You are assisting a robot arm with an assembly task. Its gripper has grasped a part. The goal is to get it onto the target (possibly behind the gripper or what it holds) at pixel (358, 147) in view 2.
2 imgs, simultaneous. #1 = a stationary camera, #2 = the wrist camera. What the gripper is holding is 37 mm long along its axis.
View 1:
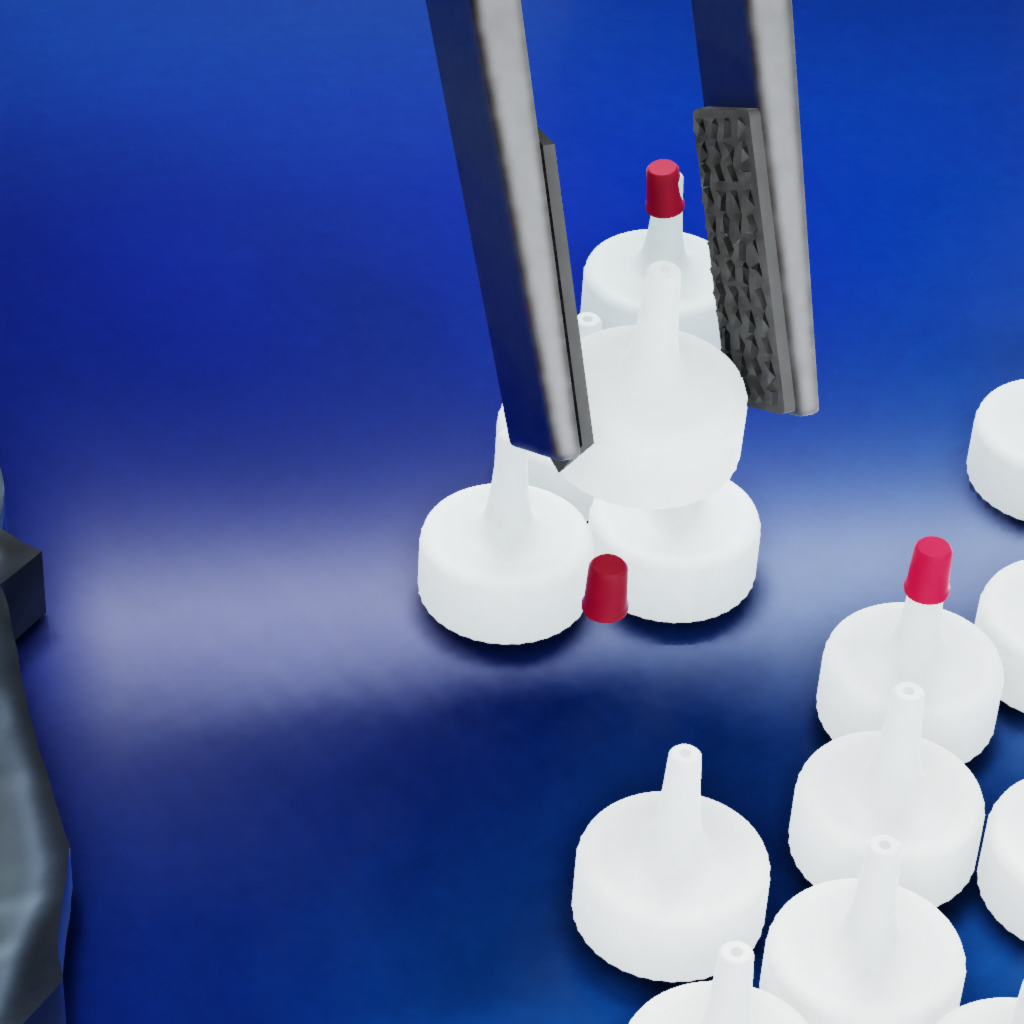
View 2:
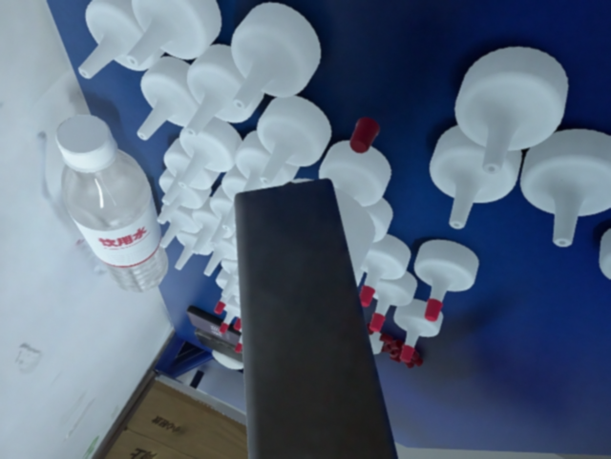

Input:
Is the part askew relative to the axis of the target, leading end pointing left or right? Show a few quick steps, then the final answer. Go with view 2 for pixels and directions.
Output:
Leading end at (326,215)
10 mm back along its center line: (312,240)
If it were straight, that would be at (313,240)
The difference has a component of 1.6 px left
At about 3.32 px/mm, that's 1.6 / 3.32 = 0.5 mm
Its tail end leans asin(0.5 / 10) = 3° that way, so its leading end points right
Final answer: right
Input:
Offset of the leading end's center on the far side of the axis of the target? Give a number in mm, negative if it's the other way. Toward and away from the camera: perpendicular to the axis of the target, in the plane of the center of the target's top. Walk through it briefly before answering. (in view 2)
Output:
View 2: leading end at (326,215), target at (358,147)
View 1: leading end at (642,444), target at (608,564)
Let g be the gap along the axis, d the offset away from view 2's camera, and s the offset to the right in view 2
s ≈ 0.1 mm
In view 2 it looks 22.9 mm out along the axis: 0.76 g + 0.65 d = 22.9
In view 1 it looks 3.9 mm across the axis (right is positive): 0.99 d - 0.13 s = 3.9
Solving: g = 26.8 mm, d = 4.0 mm
Final answer: +4.0
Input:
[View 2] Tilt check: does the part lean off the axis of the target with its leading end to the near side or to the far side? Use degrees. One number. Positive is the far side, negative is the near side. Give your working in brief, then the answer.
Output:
If it were straight, the part would be seen about 59° from end-on
It's seen about 60° from end-on
Its tail end leans 60 - 59 = 1° to the far side, so its leading end points to the near side
Final answer: -1
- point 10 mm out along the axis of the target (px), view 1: (612,520)
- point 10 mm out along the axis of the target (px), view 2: (347,169)
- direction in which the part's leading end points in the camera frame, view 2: [0.44, -0.78, 0.45]
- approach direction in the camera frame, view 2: [0.39, -0.79, 0.47]
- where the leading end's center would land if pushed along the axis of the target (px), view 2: (355,154)
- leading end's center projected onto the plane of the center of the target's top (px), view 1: (631,564)
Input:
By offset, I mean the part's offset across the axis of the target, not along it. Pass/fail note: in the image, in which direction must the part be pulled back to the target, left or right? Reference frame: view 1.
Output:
Left
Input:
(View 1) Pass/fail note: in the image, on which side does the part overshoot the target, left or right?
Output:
Right
